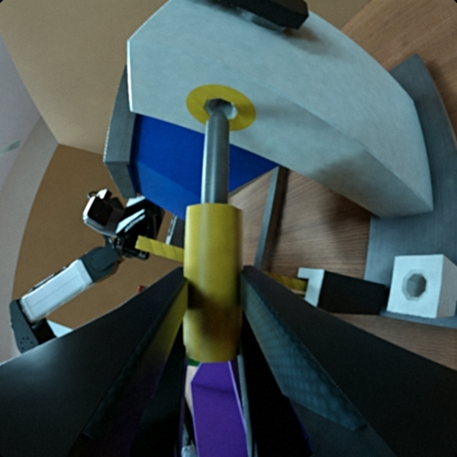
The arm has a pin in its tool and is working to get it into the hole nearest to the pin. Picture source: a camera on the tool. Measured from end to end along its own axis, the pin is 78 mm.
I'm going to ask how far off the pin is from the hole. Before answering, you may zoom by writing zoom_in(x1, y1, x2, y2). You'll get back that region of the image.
zoom_in(150, 50, 280, 180)
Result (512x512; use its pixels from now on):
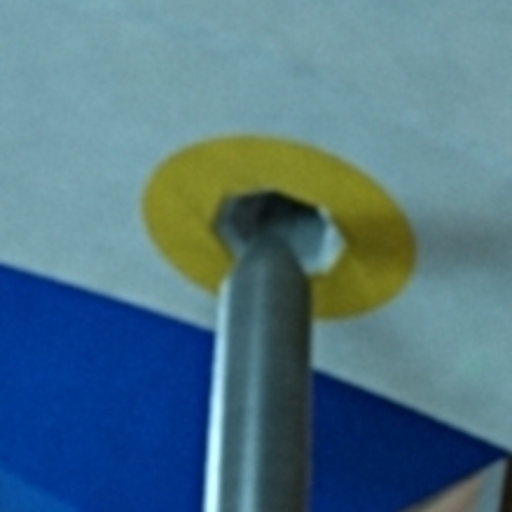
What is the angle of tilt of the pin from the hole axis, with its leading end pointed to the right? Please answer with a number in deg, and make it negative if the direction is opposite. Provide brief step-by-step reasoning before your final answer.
Leading end at (270, 248)
20 mm back along its center line: (260, 439)
If it were straight, that would be at (209, 433)
The difference has a component of 50.5 px to the right
At about 12.41 px/mm, that's 50.5 / 12.41 = 4.1 mm
Its tail end leans asin(4.1 / 20) = 12° that way, so its leading end points to the left
Answer: -12
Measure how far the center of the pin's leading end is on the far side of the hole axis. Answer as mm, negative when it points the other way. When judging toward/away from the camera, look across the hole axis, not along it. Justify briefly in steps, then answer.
Leading end at (270, 248), hole at (276, 237)
Gap along the axis ≈ 1.8 mm
Pushed straight in, it lands at (275, 235)
Its miss has a component of 2.1 px nearer to the camera
Scale that way ≈ 6.76 px/mm
Offset = 2.1 / 6.76 = 0.3 mm
Answer: -0.3
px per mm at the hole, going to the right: 10.9
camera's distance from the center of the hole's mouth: 8.3 cm
